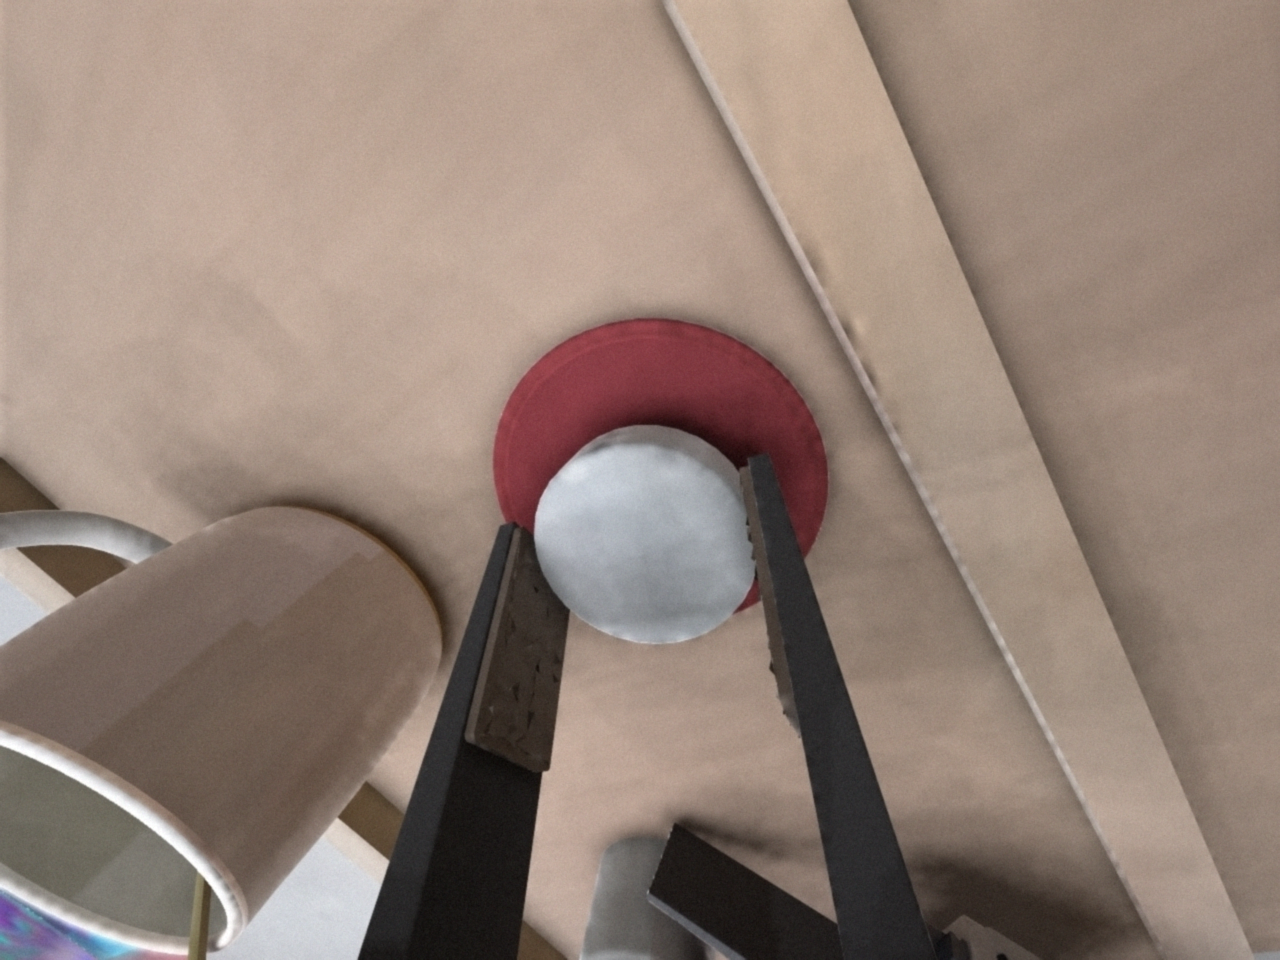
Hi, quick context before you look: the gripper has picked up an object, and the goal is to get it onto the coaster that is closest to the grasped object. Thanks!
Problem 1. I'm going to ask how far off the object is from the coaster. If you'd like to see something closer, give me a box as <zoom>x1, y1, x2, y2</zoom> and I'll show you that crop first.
<zoom>350, 120, 910, 680</zoom>
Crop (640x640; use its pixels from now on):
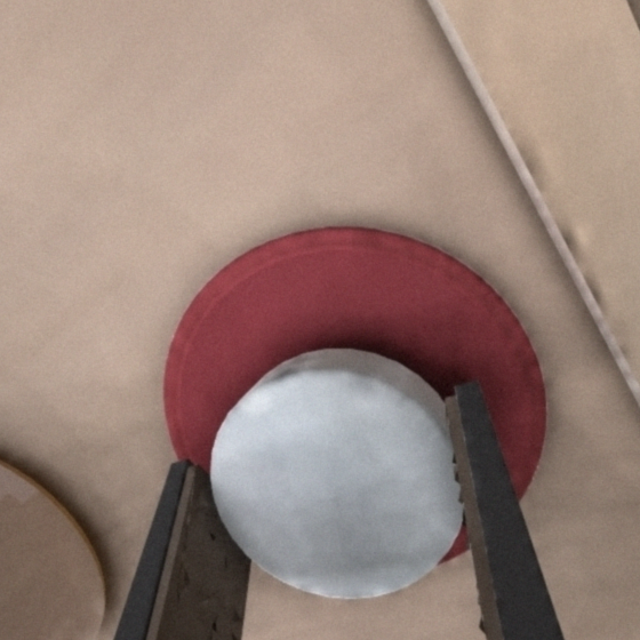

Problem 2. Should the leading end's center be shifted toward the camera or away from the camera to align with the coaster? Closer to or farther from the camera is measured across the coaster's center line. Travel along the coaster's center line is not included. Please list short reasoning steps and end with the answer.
Leading end at [345, 459], coaster at [344, 427]
Gap along the axis ≈ 11.3 mm
Pushed straight on, it lands at [352, 435]
Its miss has a component of 4.9 px away from the camera
Scale that way ≈ 3.79 px/mm
Offset = 4.9 / 3.79 = 1.3 mm
Final answer: Toward

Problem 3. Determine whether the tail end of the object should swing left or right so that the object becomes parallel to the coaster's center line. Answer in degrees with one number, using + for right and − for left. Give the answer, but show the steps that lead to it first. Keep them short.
Leading end at [345, 459]
10 mm back along its center line: [336, 481]
If it were straight, that would be at [338, 484]
The difference has a component of 2.1 px left
At about 5.05 px/mm, that's 2.1 / 5.05 = 0.4 mm
Its tail end leans asin(0.4 / 10) = 2° that way, so its leading end points right
Final answer: 2

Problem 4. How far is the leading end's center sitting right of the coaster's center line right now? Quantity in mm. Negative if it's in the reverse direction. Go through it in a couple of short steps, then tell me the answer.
Leading end at [345, 459], coaster at [344, 427]
Gap along the axis ≈ 11.3 mm
Pushed straight on, it lands at [352, 435]
Its miss has a component of 9.4 px right
Scale that way ≈ 4.3 px/mm
Offset = 9.4 / 4.3 = 2.2 mm
Final answer: 2.2

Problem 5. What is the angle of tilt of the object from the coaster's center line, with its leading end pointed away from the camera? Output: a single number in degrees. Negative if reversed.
3
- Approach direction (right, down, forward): [0.16, -0.42, 0.89]
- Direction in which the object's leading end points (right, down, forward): [0.19, -0.36, 0.91]
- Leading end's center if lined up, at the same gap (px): [337, 451]
